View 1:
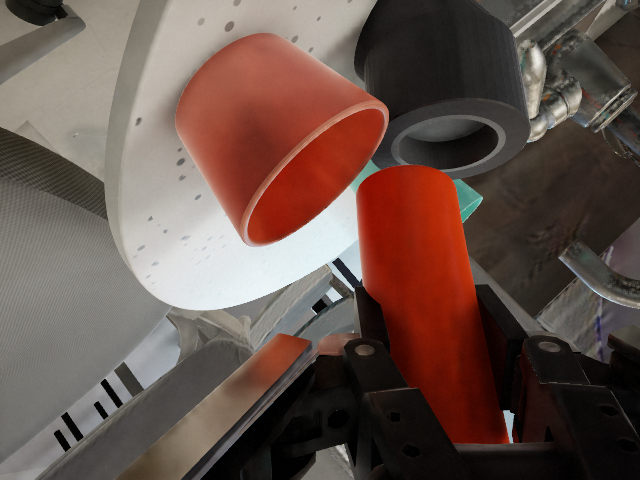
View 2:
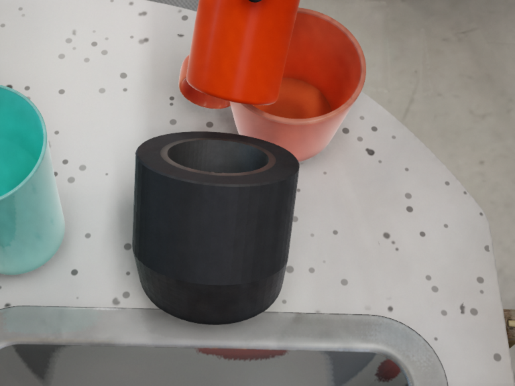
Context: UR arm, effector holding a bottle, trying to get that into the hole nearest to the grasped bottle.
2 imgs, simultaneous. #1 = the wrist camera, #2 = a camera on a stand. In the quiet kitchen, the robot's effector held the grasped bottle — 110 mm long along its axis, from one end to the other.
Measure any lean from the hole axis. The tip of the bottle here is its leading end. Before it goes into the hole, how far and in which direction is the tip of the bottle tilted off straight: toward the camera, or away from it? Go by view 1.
8° away from the camera
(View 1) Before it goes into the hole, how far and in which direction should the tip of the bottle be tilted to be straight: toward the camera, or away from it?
8° toward the camera
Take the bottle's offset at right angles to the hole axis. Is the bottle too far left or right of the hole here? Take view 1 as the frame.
left
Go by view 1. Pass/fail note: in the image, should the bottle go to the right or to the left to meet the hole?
To the right
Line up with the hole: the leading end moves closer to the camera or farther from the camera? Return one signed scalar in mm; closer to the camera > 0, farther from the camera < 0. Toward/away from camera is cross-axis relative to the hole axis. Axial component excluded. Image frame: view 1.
-6.1
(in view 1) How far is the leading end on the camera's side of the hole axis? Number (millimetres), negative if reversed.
6.1
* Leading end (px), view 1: x=405, y=191
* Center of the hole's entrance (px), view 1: x=447, y=146
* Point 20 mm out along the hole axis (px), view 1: x=452, y=196
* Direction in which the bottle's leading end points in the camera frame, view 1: [0.01, -0.88, 0.47]
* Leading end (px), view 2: x=231, y=91
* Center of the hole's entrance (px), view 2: x=218, y=155
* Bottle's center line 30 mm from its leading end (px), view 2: x=250, y=9
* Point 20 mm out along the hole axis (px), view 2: x=223, y=99
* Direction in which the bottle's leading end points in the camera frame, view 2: [-0.23, 0.91, 0.33]
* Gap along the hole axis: 19.0 mm
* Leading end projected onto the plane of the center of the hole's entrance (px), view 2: x=227, y=141
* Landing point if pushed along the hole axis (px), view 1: x=401, y=143
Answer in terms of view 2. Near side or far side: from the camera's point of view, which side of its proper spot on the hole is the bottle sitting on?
Far side
